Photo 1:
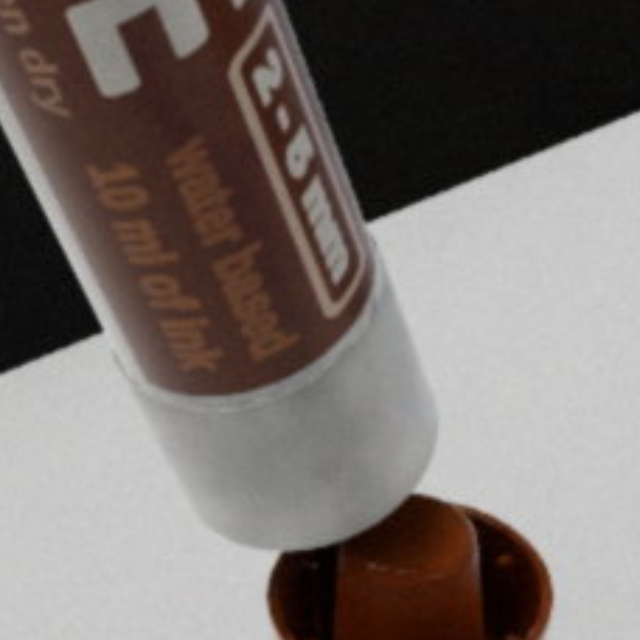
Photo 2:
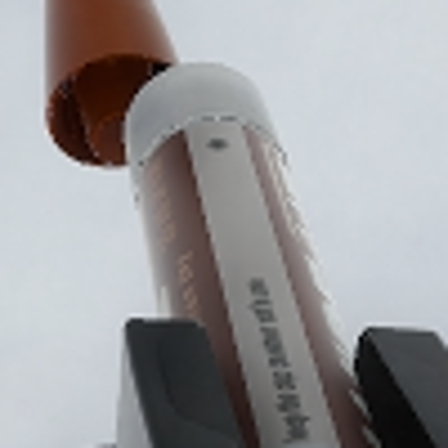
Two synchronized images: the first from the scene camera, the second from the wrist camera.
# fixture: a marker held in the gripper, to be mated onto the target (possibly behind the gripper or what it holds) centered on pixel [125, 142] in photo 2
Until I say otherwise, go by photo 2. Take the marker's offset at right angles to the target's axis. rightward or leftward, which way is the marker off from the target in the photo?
rightward

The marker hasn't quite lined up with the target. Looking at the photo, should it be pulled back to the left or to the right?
It should be pulled back to the left.

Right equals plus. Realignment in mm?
-8.8 mm

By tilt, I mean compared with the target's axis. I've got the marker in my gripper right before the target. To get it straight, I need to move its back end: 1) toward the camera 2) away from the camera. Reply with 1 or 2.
2

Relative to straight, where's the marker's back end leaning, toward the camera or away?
It's leaning toward the camera.

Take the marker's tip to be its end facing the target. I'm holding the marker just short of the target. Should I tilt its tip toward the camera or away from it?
Toward the camera.

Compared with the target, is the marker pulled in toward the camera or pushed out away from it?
Pulled in

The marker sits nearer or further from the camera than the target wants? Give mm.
Nearer, 1.6 mm.
